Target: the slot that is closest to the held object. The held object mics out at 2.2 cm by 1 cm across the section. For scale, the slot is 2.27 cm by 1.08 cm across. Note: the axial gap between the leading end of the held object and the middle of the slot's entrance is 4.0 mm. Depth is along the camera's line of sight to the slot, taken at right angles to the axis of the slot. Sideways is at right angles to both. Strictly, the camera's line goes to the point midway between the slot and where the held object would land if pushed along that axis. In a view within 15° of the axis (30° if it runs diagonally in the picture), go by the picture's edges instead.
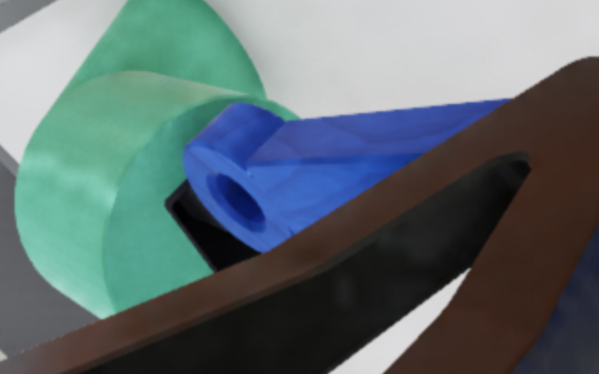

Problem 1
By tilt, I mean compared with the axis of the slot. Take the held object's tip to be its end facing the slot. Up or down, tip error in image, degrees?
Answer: Down 10°

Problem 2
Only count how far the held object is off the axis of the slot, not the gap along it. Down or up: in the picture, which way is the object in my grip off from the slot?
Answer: up

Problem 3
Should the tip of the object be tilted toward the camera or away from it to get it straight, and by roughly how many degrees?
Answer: Toward the camera, 7°

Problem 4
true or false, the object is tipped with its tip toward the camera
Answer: false

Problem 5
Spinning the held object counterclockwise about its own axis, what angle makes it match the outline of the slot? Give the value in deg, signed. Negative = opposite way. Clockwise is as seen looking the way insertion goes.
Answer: 3

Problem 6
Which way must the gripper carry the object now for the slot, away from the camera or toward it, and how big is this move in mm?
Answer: Away from the camera, 8.0 mm.

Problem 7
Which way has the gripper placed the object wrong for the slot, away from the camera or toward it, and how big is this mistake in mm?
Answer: Toward the camera, 8.0 mm.

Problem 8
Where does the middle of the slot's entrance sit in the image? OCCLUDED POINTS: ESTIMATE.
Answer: (229, 233)

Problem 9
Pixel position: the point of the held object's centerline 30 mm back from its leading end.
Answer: (335, 179)

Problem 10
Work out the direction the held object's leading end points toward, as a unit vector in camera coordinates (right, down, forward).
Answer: [-0.48, 0.06, 0.87]

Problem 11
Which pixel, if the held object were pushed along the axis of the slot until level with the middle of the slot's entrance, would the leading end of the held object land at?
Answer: (207, 175)

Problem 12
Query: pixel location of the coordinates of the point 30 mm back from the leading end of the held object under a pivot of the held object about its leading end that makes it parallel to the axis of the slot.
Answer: (342, 224)

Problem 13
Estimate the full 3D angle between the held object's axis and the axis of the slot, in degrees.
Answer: 12 deg
